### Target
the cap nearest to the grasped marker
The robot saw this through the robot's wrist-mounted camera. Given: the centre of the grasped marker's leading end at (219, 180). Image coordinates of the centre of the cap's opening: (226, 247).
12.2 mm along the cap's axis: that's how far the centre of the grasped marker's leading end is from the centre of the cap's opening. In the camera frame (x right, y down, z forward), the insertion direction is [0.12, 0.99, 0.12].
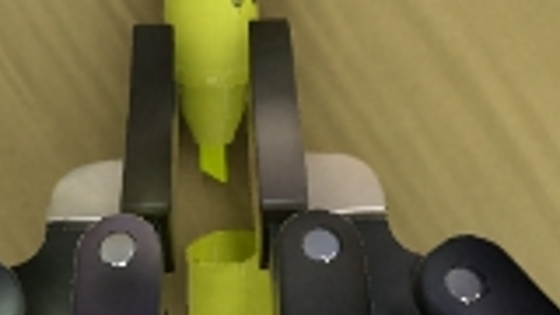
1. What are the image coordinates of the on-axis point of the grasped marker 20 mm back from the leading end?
(217, 75)

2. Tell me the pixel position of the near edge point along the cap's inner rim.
(228, 263)

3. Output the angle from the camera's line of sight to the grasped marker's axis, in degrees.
69

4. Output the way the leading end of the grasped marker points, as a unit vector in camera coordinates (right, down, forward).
[0.02, 0.99, 0.12]

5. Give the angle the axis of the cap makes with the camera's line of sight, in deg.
65

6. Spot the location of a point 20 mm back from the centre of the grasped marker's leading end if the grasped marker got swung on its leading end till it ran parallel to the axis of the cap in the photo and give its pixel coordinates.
(206, 75)

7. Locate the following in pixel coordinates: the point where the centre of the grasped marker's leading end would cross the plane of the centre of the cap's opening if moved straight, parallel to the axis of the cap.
(227, 243)

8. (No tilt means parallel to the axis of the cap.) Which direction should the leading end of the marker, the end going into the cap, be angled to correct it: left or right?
right

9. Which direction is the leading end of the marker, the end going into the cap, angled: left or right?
left
